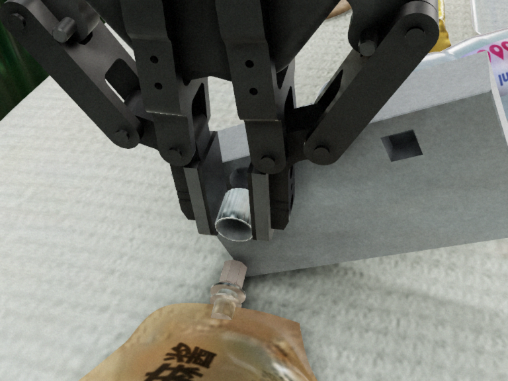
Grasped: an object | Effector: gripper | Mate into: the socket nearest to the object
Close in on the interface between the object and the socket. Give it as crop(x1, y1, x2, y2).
crop(180, 140, 290, 250)
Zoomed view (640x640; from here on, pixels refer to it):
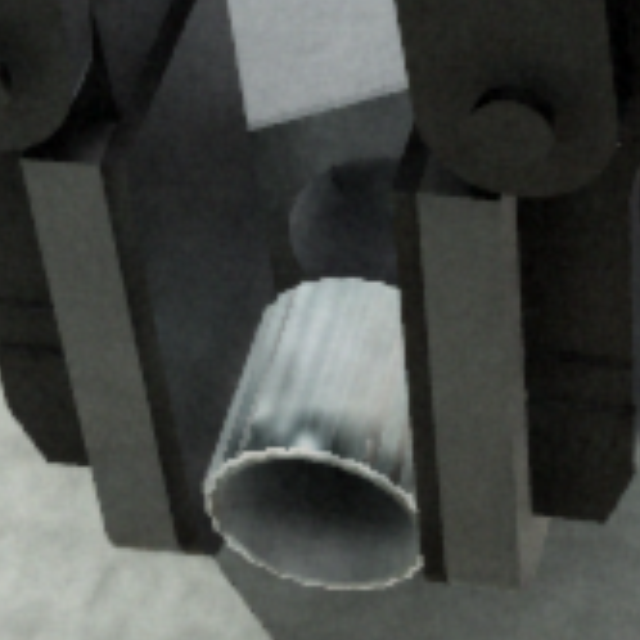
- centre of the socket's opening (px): (403, 248)
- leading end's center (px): (368, 342)
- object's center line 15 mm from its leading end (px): (319, 513)
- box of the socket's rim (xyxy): [289, 158, 518, 334]
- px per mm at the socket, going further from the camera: 9.9
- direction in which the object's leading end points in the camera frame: [0.20, -0.75, 0.63]
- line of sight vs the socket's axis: 45 degrees

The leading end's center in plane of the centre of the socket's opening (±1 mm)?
no
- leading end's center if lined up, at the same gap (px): (370, 341)
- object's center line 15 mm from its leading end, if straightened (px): (313, 497)
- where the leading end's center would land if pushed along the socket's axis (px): (401, 249)

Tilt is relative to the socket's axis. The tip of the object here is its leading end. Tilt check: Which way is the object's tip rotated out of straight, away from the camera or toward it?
The tip is rotated 5° toward the camera.

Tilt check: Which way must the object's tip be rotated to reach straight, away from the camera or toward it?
The tip must be rotated 5° away from the camera.

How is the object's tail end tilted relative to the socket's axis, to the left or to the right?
right

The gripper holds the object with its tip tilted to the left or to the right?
The tip is tilted to the left.
